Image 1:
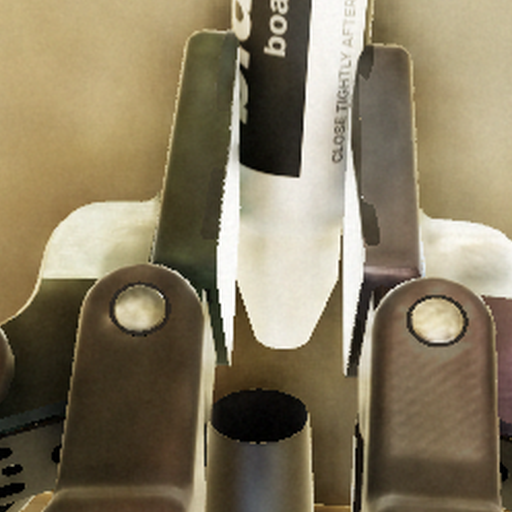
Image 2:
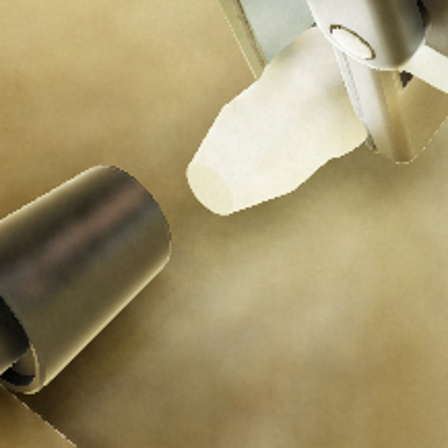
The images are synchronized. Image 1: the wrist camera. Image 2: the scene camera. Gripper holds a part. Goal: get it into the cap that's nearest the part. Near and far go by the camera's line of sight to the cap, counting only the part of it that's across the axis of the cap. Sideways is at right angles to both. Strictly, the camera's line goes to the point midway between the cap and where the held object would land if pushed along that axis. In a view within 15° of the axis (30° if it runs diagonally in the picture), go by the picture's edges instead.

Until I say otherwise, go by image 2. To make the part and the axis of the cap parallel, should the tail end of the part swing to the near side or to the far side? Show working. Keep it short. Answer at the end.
Leading end at (210, 188)
20 mm back along its center line: (304, 109)
If it were straight, that would be at (301, 116)
The difference has a component of 7.5 px to the near side
At about 4.83 px/mm, that's 7.5 / 4.83 = 1.6 mm
Its tail end leans asin(1.6 / 20) = 5° that way, so its leading end points to the far side
So: far side
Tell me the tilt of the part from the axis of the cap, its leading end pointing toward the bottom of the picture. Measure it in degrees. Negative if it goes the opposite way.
+1
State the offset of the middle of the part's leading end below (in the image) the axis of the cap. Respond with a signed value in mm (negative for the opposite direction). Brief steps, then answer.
Leading end at (210, 188), cap at (125, 218)
Gap along the axis ≈ 12.8 mm
Pushed straight in, it lands at (143, 242)
Its miss has a component of 29.9 px toward the bottom of the picture
Scale that way ≈ 8.21 px/mm
Offset = 29.9 / 8.21 = 3.6 mm
So: +3.6
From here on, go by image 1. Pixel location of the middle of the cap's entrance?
(258, 416)
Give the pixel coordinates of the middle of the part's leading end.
(282, 333)
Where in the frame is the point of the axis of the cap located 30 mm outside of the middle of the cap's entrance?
(263, 228)
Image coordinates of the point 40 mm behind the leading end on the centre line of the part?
(299, 69)
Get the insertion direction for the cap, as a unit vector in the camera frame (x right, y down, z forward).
[-0.06, 0.94, 0.35]
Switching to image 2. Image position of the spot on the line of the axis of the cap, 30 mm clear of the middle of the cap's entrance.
(272, 104)
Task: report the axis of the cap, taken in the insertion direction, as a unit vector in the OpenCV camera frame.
[-0.68, 0.46, -0.57]
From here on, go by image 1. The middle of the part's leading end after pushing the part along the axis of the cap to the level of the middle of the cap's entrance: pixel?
(279, 410)
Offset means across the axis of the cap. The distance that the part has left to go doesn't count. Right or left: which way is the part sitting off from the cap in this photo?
right
